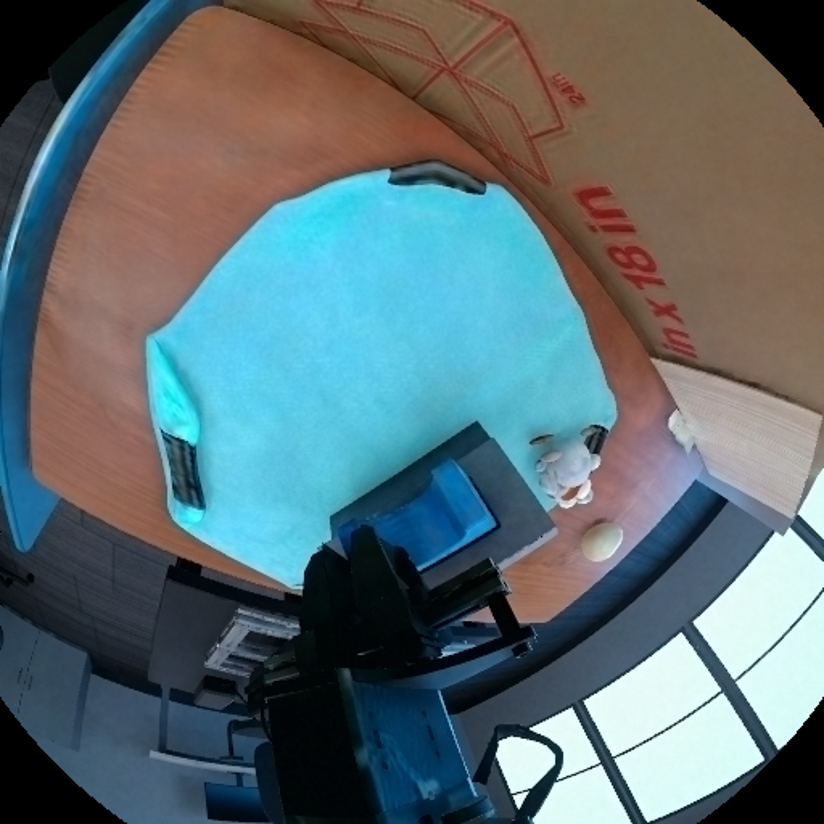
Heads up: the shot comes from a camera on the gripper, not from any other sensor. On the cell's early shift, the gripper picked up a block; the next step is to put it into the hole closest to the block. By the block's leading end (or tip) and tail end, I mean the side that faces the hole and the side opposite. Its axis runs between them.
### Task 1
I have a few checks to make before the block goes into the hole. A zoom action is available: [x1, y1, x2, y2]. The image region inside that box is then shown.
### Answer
[260, 400, 530, 670]
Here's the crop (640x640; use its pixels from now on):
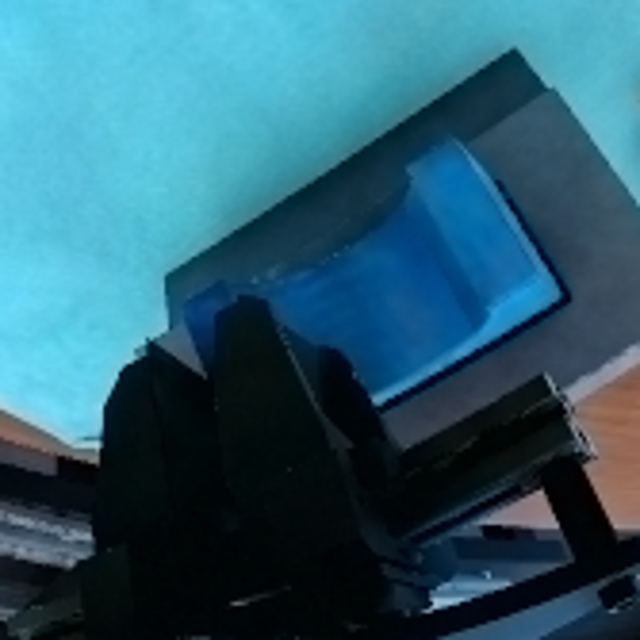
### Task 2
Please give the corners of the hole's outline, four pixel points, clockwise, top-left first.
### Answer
(260, 325), (499, 177), (574, 300), (311, 451)
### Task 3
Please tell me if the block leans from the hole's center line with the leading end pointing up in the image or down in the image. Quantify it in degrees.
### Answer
Up, 3°
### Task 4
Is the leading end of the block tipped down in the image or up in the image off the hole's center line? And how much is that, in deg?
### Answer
Up, 3°
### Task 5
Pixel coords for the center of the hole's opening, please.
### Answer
(406, 316)
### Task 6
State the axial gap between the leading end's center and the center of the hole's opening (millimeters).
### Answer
4.2 mm
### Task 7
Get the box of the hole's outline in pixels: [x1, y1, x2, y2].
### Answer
[260, 177, 574, 451]
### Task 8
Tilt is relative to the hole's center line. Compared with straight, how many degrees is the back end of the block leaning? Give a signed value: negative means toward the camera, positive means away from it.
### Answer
-7°
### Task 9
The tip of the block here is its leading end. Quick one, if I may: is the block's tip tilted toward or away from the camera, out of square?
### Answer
Away
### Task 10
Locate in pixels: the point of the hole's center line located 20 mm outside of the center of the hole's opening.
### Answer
(365, 294)
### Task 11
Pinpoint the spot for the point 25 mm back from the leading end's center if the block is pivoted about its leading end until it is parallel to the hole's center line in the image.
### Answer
(343, 283)
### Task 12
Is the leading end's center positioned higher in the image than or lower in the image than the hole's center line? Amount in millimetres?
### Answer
0.0 mm
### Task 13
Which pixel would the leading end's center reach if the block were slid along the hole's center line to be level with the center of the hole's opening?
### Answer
(406, 317)
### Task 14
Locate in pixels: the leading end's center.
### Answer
(399, 313)
